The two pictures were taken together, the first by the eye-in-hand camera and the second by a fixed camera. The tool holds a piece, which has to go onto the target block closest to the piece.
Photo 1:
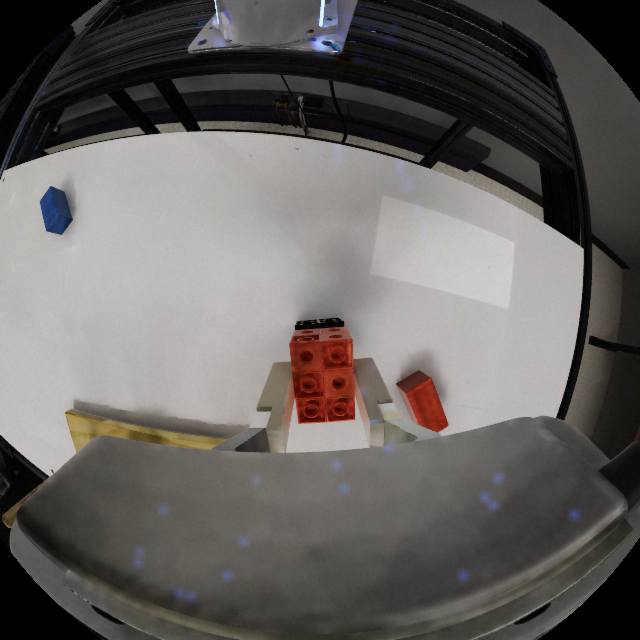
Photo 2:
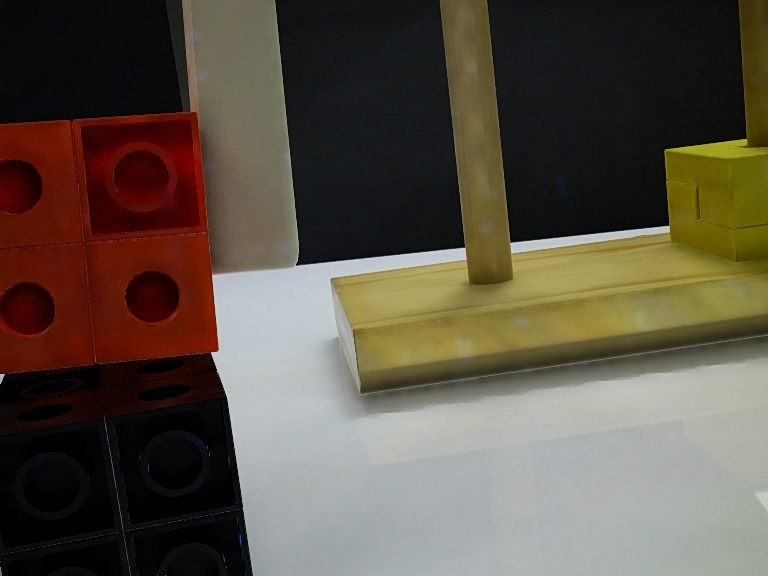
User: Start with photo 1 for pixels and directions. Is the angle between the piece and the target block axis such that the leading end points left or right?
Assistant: Right
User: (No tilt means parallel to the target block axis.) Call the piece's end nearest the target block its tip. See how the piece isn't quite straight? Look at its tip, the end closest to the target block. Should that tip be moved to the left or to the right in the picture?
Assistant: Left
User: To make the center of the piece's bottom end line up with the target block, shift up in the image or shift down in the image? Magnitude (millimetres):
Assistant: 3.2 mm up
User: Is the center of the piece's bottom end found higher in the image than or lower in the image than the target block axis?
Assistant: Lower
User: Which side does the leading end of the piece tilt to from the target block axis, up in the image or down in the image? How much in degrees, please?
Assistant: 6° up
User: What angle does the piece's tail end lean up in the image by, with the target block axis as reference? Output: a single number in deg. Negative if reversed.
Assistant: -6
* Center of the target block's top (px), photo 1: (322, 358)
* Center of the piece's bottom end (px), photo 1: (323, 364)
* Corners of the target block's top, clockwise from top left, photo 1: (294, 324), (344, 320), (349, 390), (301, 395)
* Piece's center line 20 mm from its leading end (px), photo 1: (323, 374)
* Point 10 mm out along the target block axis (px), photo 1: (323, 361)
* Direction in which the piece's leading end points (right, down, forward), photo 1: [-0.01, -0.17, 0.98]
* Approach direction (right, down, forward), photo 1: [-0.06, -0.08, 1.00]
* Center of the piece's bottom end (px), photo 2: (103, 344)
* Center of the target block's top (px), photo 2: (106, 375)
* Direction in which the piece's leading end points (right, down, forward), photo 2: [0.08, 0.99, 0.08]
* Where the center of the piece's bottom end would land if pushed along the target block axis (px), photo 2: (108, 371)
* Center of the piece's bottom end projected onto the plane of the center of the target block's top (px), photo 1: (322, 363)
